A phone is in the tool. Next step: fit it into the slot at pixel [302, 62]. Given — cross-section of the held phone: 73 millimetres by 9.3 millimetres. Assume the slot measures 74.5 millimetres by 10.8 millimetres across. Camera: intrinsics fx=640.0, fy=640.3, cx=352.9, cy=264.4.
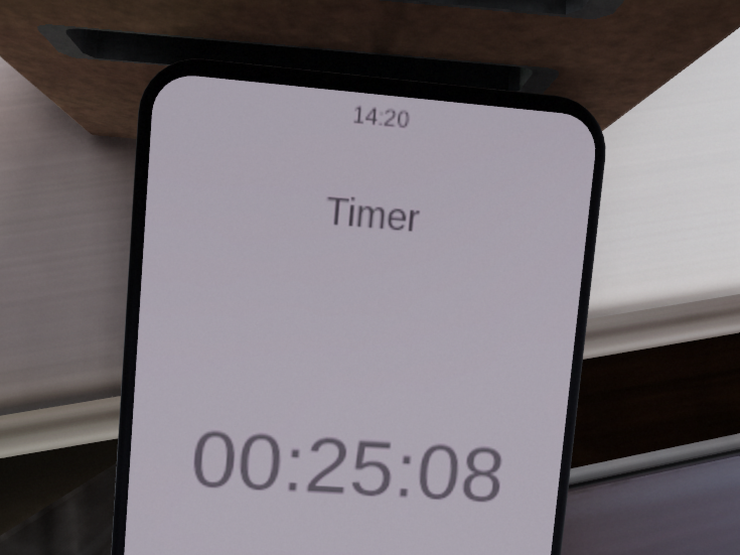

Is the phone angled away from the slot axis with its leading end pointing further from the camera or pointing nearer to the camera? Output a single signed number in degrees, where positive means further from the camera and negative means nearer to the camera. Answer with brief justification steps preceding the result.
If it were straight, the phone would be seen about 67° from end-on
It's seen about 78° from end-on
Its back end leans 78 - 67 = 11° further from the camera, so its leading end points nearer to the camera
So: -11
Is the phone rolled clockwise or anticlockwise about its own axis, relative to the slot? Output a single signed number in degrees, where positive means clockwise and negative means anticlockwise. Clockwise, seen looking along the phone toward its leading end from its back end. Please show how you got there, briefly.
Across its leading end, its midline runs from (173,60) to (578,102)
Matched to the slot, that would run from (175,62) to (582,100)
So it's rolled about 3° clockwise
So: 3
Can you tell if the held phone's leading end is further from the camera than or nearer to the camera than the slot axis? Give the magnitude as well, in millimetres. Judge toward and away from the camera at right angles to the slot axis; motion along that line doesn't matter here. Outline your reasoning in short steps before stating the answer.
Leading end at (381,81), slot at (302,62)
Gap along the axis ≈ 3.7 mm
Pushed straight in, it lands at (382,59)
Its miss has a component of 10.6 px nearer to the camera
Scale that way ≈ 2.66 px/mm
Offset = 10.6 / 2.66 = 4.0 mm
So: Nearer, 4.0 mm
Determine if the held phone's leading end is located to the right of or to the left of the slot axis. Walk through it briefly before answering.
Leading end at (381,81), slot at (302,62)
Gap along the axis ≈ 3.7 mm
Pushed straight in, it lands at (382,59)
Its miss has a component of 79.5 px to the right
Scale that way ≈ 6.18 px/mm
Offset = 79.5 / 6.18 = 12.9 mm
So: Right
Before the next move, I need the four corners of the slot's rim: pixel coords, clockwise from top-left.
(60,27), (536,68), (516,94), (86,57)
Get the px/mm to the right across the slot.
6.1
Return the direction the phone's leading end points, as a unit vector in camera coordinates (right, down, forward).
[0.09, -0.99, -0.07]
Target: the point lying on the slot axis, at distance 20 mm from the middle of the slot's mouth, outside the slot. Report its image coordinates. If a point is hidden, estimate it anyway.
(292,181)
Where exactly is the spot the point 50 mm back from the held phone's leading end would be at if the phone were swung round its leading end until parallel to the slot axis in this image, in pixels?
(358,401)
